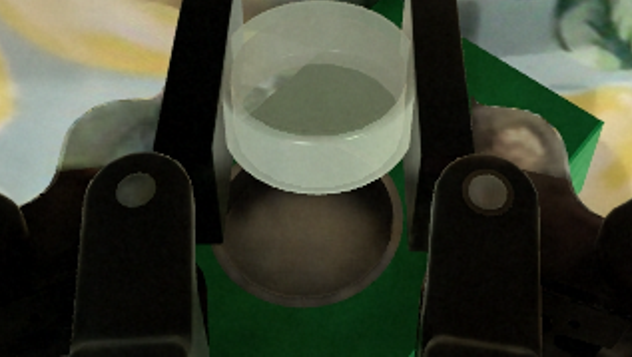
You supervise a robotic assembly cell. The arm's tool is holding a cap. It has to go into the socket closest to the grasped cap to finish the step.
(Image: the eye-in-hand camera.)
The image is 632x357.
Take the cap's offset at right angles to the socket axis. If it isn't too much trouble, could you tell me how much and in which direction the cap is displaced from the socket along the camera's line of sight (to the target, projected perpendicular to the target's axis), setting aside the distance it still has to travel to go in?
7 mm toward the camera
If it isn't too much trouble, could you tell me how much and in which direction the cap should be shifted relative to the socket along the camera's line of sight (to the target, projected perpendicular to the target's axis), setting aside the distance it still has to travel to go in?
7 mm away from the camera
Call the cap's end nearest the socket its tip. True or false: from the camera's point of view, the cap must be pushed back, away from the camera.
True
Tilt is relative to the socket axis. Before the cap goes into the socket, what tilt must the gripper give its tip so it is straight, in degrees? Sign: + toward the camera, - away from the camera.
-7°
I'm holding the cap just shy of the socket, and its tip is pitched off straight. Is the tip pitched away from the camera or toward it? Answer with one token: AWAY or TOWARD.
TOWARD
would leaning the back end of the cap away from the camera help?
no
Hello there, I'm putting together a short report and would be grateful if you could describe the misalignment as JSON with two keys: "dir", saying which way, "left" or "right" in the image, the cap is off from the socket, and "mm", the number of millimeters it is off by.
{"dir": "right", "mm": 3}
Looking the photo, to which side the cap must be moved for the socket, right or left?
Left
